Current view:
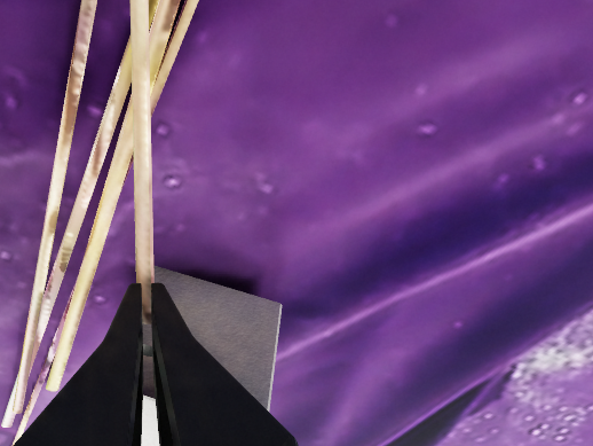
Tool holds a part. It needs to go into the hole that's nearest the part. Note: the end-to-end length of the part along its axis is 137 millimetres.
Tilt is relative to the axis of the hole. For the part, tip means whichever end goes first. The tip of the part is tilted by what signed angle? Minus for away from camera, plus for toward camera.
+2°
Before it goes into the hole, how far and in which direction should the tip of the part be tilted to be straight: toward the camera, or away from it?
2° away from the camera
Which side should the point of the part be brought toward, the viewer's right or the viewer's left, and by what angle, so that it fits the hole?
The viewer's left, 11°
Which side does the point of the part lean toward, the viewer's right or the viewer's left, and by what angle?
The viewer's right, 11°
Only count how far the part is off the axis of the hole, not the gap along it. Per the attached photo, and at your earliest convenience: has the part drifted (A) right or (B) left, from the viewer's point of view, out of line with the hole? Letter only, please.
B
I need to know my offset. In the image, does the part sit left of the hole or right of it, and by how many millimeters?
Left of it, 2 mm
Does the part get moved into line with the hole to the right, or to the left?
right
